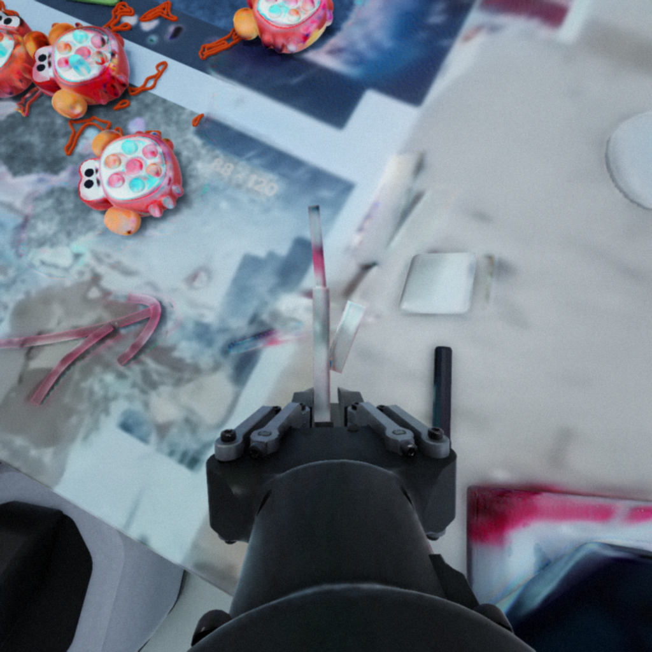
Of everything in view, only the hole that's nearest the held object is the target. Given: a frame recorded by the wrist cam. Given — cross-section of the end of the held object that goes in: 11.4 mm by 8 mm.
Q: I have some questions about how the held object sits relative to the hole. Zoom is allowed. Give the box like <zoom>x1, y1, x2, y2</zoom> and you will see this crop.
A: <zoom>270, 360, 370, 460</zoom>
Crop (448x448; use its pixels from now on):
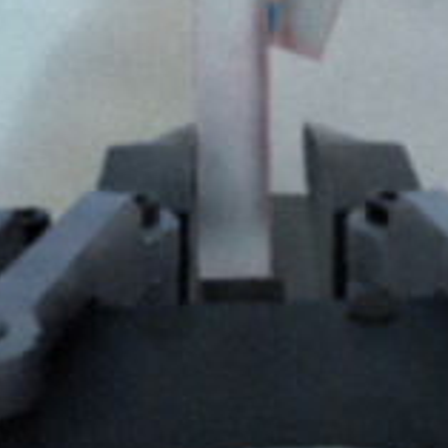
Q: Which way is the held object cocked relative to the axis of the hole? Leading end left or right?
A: right
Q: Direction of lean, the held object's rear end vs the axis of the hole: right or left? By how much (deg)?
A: left, 4.1 degrees
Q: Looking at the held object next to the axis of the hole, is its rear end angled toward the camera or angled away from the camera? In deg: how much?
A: away, 3.9 degrees
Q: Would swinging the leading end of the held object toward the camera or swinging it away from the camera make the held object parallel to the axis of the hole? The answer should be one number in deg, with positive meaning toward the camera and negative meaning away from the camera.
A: -3.9
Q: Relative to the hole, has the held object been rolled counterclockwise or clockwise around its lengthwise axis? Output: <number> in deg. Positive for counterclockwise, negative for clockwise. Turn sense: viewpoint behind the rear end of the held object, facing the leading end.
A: 1.2
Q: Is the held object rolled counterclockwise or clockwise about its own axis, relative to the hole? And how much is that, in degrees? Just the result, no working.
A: counterclockwise, 1.2 degrees
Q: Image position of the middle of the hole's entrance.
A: [243, 296]
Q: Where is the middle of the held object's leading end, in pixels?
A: [233, 266]
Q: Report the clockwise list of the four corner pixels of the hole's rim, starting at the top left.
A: [201, 278], [283, 279], [287, 314], [202, 313]
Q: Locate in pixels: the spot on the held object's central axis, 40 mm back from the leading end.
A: [226, 22]
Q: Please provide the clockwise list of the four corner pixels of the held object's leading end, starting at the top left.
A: [197, 256], [266, 253], [270, 276], [198, 280]
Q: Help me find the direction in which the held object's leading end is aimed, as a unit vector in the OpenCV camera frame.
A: [0.02, 0.98, 0.18]
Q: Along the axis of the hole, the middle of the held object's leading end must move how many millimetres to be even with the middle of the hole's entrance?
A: 5.5 mm
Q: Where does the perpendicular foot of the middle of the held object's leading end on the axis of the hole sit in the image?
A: [245, 265]
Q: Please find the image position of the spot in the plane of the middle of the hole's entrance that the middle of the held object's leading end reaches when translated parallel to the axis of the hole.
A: [231, 297]
